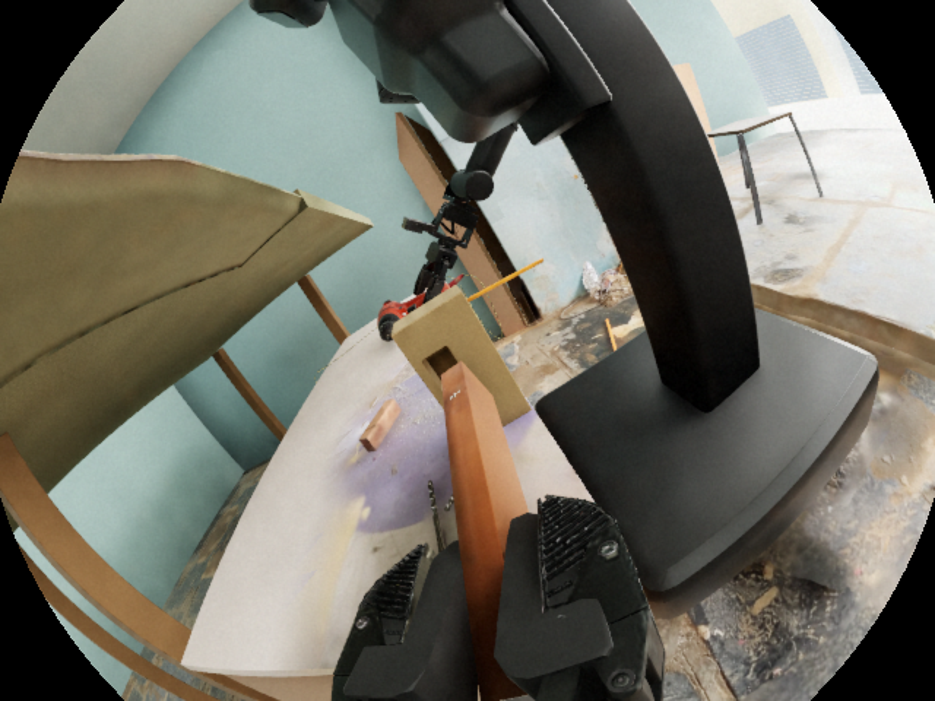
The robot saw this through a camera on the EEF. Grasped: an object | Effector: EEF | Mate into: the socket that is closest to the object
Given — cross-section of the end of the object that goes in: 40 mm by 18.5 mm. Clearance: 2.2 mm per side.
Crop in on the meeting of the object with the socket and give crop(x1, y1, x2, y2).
crop(290, 310, 570, 590)
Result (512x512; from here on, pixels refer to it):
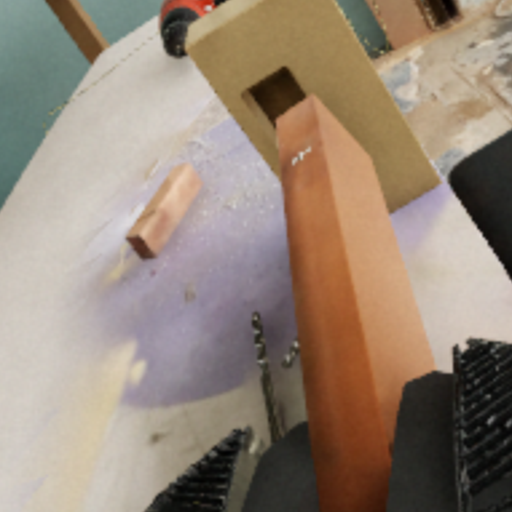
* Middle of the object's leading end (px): [324, 140]
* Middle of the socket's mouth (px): [290, 121]
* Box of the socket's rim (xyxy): [238, 64, 340, 173]
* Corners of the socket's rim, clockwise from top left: [238, 93], [286, 64], [340, 146], [295, 173]
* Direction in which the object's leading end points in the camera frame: [-0.11, -0.45, 0.89]
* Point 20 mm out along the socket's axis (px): [295, 140]
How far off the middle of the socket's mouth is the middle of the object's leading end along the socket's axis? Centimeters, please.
Unclear from this far: probably 0.20 to 2.90 cm. A closer look would help.
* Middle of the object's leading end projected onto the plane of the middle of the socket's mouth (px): [317, 119]
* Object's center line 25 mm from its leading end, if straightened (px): [335, 169]
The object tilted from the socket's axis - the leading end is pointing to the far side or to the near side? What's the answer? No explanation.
Near side
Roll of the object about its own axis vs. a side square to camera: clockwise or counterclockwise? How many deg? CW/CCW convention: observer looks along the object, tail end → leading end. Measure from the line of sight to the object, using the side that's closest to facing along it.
26 degrees counterclockwise
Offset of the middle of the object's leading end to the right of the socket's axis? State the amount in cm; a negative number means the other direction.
1.10
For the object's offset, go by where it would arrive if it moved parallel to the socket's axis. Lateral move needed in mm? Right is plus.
-11.0 mm
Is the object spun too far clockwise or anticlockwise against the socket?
anticlockwise
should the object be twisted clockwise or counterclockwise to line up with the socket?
clockwise
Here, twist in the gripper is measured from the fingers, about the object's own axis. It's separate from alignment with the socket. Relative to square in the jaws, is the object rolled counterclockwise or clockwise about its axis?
Counterclockwise
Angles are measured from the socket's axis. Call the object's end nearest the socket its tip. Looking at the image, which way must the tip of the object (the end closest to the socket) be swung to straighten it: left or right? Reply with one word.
left
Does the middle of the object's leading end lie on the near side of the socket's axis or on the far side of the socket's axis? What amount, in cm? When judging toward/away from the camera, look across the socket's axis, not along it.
0.30 cm to the far side
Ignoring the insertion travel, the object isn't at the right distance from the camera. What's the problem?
It's too far from the camera.
